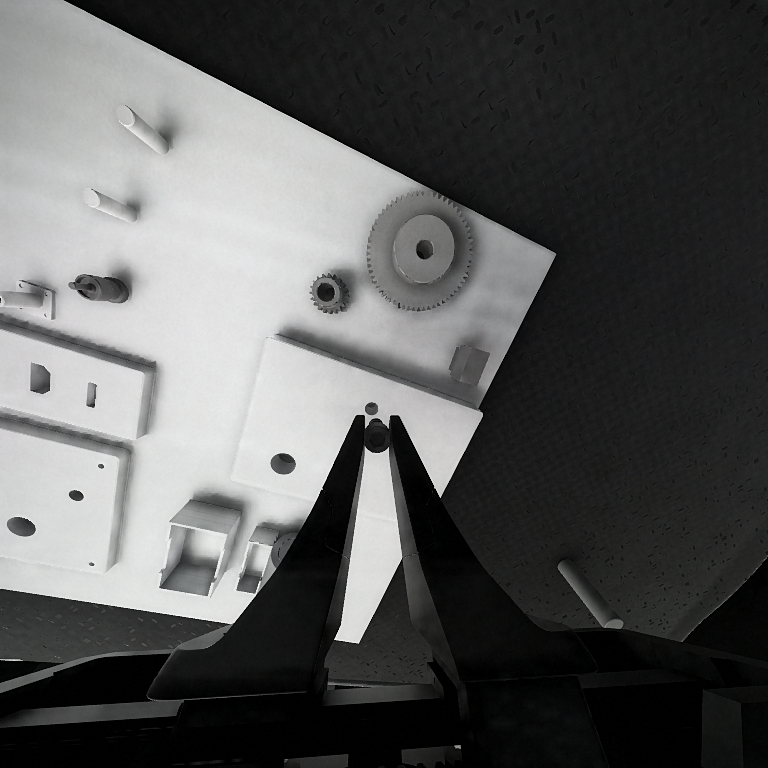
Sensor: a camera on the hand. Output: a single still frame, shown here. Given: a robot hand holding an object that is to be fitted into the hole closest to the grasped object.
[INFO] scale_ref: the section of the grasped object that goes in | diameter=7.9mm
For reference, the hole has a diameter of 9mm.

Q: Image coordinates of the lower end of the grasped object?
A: [375, 424]

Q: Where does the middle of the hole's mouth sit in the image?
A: [371, 408]

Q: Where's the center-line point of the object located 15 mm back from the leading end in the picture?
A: [376, 431]

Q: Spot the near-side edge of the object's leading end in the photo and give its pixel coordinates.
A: [375, 417]

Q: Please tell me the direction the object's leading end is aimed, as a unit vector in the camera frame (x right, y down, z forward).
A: [-0.06, -0.05, 1.00]

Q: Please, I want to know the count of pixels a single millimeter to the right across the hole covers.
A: 1.5

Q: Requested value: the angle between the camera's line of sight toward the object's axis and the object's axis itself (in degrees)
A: 13

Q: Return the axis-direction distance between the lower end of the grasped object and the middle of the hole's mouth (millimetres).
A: 25.3

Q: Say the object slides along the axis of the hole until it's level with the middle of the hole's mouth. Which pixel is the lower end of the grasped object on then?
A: [374, 408]

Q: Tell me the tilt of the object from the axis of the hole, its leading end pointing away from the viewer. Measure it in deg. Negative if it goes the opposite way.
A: +13

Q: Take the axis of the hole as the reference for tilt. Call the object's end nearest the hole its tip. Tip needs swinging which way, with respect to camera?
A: Toward the camera.

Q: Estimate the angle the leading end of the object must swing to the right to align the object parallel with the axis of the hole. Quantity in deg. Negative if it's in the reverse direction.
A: 0

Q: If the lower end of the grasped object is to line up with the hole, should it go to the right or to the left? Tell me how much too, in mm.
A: 1.7 mm left

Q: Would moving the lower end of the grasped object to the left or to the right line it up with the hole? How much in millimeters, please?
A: 1.7 mm left

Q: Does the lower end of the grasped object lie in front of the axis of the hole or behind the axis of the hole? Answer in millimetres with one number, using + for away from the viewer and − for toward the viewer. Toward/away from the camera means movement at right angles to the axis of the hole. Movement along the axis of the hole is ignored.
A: -0.3
